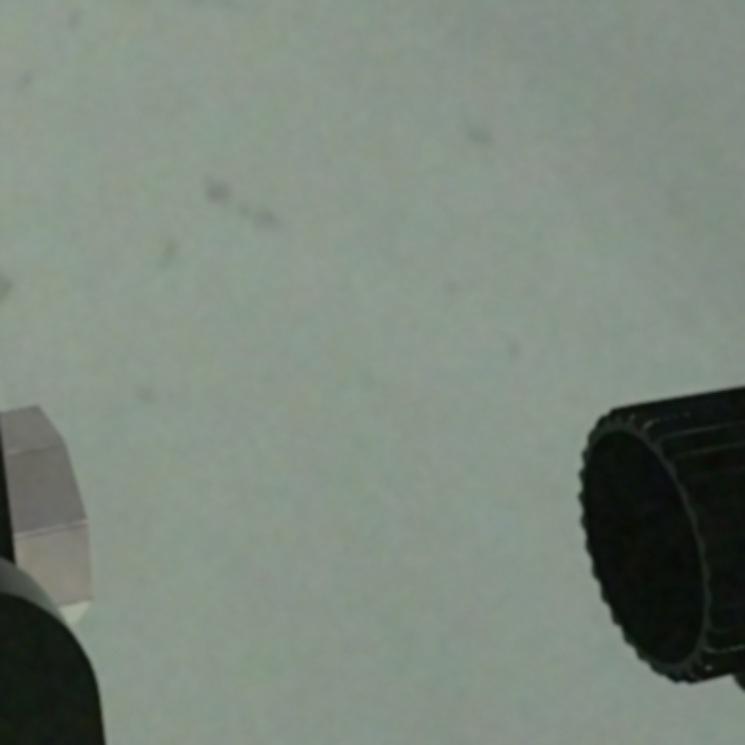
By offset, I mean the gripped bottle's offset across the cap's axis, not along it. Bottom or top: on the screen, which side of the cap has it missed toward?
top
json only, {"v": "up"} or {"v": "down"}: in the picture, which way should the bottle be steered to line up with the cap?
{"v": "down"}
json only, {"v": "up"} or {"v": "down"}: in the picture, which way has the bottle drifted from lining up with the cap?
{"v": "up"}
